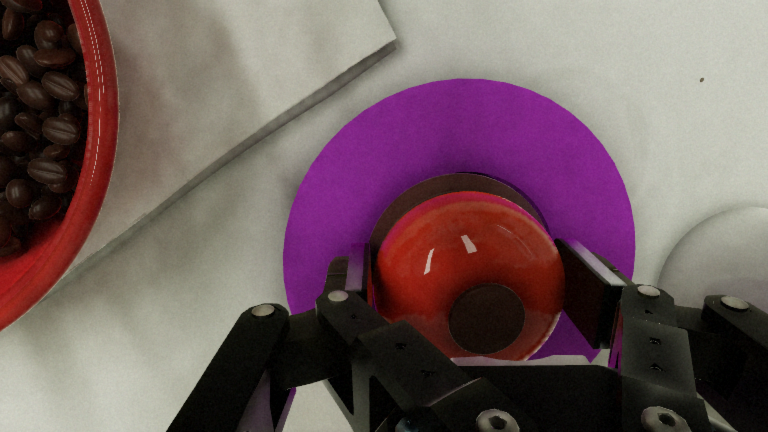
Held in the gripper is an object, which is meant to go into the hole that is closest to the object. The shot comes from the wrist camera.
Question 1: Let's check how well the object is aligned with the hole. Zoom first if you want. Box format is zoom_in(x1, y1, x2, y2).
zoom_in(220, 30, 590, 400)
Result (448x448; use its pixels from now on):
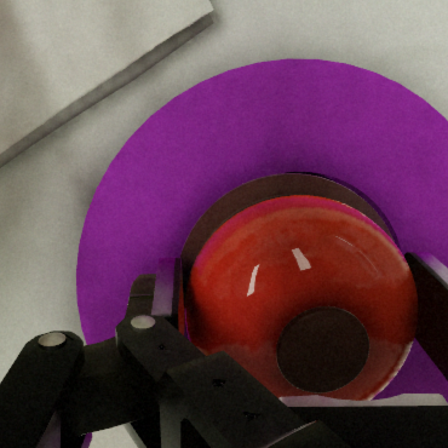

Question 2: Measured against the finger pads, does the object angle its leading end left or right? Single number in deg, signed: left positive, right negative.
1

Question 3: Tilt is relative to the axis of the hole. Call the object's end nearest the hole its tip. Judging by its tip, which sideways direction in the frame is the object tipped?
Right

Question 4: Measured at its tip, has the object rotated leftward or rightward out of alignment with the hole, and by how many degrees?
Rightward, 2°

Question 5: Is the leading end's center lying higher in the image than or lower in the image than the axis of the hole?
Higher

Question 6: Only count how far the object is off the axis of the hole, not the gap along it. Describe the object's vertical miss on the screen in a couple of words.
Too far up

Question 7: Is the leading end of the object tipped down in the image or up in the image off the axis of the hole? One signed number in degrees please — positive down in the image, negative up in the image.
-6

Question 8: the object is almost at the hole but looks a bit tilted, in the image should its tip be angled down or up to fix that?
its tip should be angled down.
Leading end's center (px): [285, 283]
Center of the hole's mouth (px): [296, 283]
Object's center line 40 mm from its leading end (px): [317, 342]
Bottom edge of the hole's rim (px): [293, 388]
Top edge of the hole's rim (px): [299, 171]
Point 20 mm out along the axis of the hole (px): [314, 301]
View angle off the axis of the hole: 21 degrees
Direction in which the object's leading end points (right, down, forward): [-0.04, -0.26, 0.97]
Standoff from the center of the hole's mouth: 4.1 mm
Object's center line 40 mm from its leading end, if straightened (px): [325, 325]
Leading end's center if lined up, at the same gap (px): [300, 286]
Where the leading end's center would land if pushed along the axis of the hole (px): [282, 280]
